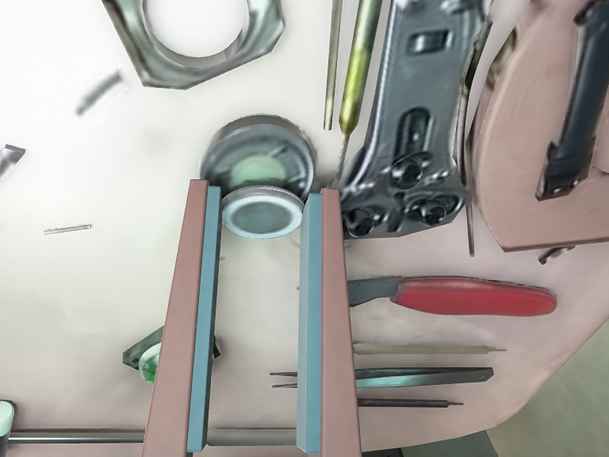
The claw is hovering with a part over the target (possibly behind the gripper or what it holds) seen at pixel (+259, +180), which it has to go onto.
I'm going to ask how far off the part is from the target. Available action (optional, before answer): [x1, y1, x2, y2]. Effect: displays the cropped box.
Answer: [140, 70, 370, 300]
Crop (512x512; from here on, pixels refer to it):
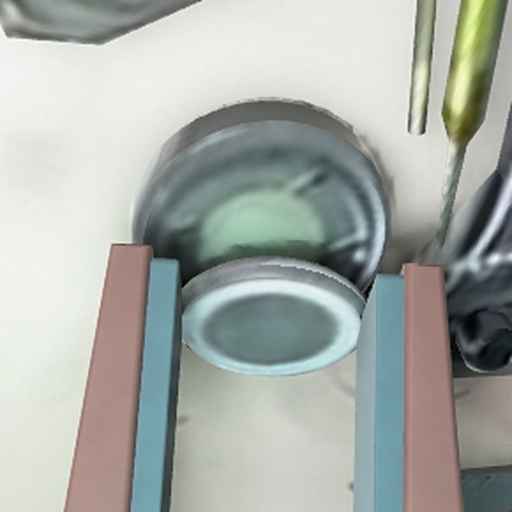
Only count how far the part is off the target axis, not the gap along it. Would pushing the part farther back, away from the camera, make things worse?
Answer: Yes
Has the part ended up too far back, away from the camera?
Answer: Yes
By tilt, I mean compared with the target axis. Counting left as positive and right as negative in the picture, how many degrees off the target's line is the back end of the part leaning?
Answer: 13°
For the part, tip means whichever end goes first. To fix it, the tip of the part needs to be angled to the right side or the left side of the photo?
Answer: It needs to be angled to the left side.
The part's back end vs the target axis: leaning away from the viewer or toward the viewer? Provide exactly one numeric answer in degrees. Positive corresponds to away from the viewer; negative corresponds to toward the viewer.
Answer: 14
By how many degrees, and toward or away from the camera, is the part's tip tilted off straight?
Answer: 14 degrees, toward the camera.
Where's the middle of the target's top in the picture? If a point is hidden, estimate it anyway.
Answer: (265, 245)
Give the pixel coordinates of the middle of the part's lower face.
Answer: (272, 310)
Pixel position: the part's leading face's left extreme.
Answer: (176, 316)
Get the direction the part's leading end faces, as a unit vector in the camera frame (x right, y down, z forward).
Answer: [-0.02, -0.84, 0.54]
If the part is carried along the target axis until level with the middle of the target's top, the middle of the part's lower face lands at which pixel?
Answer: (266, 287)
